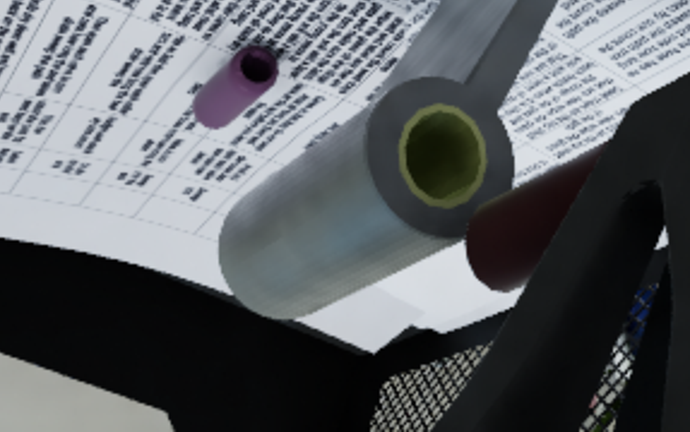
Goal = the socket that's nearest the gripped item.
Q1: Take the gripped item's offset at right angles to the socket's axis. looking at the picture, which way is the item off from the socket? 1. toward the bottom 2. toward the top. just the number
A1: 1
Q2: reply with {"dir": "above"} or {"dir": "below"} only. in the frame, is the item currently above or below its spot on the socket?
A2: {"dir": "below"}
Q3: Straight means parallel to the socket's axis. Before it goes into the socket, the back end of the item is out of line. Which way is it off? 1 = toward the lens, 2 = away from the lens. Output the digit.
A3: 2
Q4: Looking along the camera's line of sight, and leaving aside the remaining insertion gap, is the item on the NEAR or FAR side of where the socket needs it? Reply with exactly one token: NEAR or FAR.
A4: NEAR
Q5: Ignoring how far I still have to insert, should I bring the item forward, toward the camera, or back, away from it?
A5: I should bring it back.
